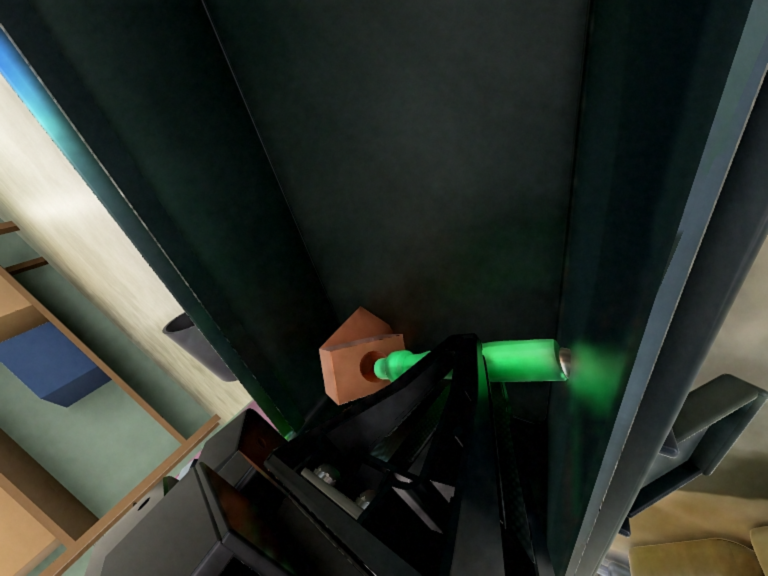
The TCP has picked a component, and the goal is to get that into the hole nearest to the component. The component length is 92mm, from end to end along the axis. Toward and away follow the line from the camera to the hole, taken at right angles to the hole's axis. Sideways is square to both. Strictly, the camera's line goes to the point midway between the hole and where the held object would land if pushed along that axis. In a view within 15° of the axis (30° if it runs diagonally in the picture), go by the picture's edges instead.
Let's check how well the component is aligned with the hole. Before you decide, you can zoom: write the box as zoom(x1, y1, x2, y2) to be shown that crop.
zoom(330, 330, 430, 430)
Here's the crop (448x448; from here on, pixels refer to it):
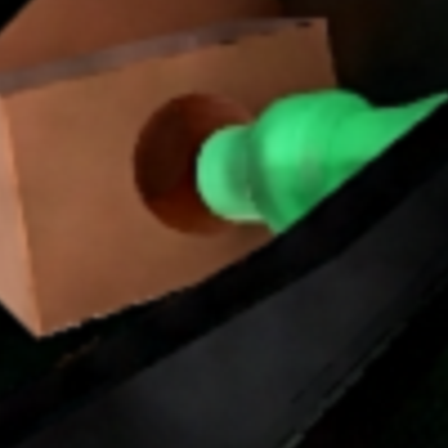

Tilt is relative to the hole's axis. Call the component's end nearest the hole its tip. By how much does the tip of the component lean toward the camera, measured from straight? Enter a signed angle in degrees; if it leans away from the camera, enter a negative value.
17°

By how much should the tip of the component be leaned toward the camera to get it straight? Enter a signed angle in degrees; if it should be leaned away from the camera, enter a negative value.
-17°

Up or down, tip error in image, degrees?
Down 12°

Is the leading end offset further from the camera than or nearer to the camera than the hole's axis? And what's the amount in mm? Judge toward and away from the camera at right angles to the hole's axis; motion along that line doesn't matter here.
0.9 mm nearer

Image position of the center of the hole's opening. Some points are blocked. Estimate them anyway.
(203, 163)

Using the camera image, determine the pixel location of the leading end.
(229, 173)

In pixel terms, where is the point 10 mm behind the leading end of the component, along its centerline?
(285, 171)

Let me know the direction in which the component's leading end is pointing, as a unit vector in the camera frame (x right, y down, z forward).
[-0.70, 0.25, 0.67]

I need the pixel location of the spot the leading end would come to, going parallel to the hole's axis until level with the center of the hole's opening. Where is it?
(197, 164)

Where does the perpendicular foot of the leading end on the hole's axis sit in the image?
(236, 172)
